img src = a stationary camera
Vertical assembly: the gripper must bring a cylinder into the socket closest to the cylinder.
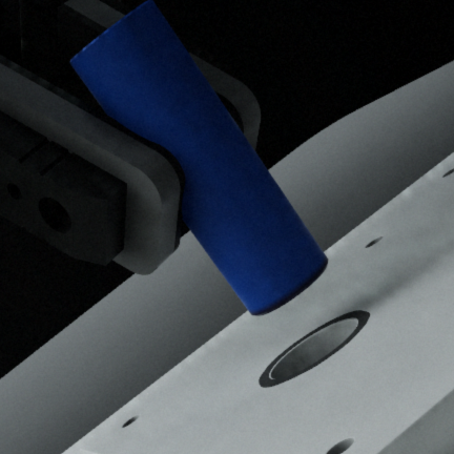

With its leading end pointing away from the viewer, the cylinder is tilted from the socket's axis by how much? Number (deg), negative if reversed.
1
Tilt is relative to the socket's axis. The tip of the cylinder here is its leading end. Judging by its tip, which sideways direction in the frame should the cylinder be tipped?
Left
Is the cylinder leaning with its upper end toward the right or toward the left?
Its upper end is leaning toward the left.
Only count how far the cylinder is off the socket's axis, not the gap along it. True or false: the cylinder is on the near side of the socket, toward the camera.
False
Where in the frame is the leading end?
(290, 288)
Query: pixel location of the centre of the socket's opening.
(313, 348)
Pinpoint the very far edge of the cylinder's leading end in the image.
(285, 281)
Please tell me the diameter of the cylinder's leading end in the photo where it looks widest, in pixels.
95
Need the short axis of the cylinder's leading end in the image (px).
19
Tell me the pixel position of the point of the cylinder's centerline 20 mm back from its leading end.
(221, 189)
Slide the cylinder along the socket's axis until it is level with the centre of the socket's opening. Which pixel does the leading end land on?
(318, 332)
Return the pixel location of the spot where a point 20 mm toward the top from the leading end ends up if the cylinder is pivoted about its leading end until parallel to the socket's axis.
(225, 185)
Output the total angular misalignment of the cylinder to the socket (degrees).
3
